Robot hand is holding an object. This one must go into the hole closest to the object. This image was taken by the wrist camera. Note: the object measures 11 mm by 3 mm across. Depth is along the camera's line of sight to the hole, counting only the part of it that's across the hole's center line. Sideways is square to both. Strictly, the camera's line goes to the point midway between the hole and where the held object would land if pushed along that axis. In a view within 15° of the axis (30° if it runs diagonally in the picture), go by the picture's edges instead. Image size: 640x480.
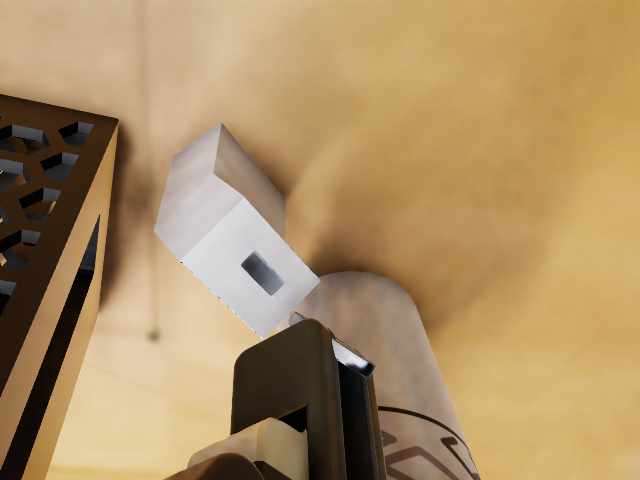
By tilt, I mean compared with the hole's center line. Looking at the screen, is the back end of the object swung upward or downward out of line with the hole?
upward
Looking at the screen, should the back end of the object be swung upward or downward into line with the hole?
downward
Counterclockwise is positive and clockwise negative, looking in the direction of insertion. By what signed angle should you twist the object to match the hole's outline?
-11°
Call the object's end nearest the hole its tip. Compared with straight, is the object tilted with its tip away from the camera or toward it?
It's tilted with its tip toward the camera.
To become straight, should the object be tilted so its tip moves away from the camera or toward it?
It should be tilted so its tip moves away from the camera.
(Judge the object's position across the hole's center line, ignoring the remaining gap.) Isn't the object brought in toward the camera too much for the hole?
Yes
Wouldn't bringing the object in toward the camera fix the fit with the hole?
No
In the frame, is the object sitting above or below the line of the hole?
Below
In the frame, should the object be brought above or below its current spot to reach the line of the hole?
Above
